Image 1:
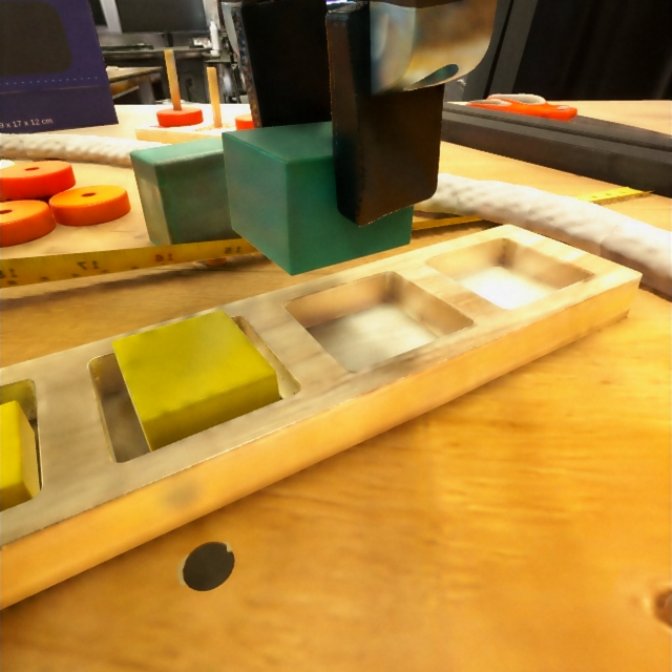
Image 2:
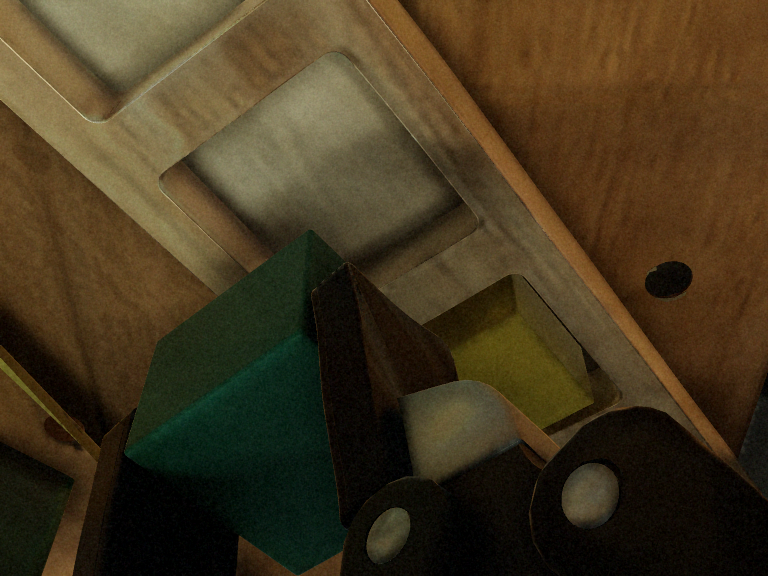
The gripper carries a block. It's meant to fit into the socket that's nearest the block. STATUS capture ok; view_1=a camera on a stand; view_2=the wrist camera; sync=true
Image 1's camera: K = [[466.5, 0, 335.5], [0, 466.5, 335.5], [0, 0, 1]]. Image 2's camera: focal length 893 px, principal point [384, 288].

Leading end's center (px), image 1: [318, 237]
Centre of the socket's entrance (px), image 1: [374, 312]
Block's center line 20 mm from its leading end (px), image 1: [318, 154]
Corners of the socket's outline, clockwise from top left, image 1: [278, 302], [391, 269], [478, 323], [349, 373]
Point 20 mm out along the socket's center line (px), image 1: [376, 243]
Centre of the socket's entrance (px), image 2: [321, 203]
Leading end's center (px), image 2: [308, 354]
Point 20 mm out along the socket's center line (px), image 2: [315, 276]
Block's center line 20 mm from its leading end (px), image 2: [299, 447]
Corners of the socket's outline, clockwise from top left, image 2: [151, 180], [338, 43], [484, 225], [307, 331]
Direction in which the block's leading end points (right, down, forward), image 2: [-0.01, -0.57, 0.82]
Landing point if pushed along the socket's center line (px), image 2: [314, 275]
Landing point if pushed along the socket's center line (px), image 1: [321, 307]
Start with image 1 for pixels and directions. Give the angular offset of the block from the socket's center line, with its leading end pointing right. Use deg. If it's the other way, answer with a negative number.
-2
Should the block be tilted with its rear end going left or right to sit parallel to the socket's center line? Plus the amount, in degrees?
Left, 2°
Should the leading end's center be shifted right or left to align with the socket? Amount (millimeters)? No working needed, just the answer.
Right, 14.3 mm
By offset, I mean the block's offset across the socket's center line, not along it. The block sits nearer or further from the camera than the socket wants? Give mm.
Further, 3.0 mm.
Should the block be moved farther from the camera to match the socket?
No
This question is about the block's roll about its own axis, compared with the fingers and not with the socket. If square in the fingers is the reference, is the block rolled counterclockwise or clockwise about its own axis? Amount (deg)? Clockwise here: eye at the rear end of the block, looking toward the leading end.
Counterclockwise, 1°
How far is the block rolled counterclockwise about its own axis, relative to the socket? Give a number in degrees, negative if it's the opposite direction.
+3
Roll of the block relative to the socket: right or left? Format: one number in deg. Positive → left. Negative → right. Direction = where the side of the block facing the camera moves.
-3
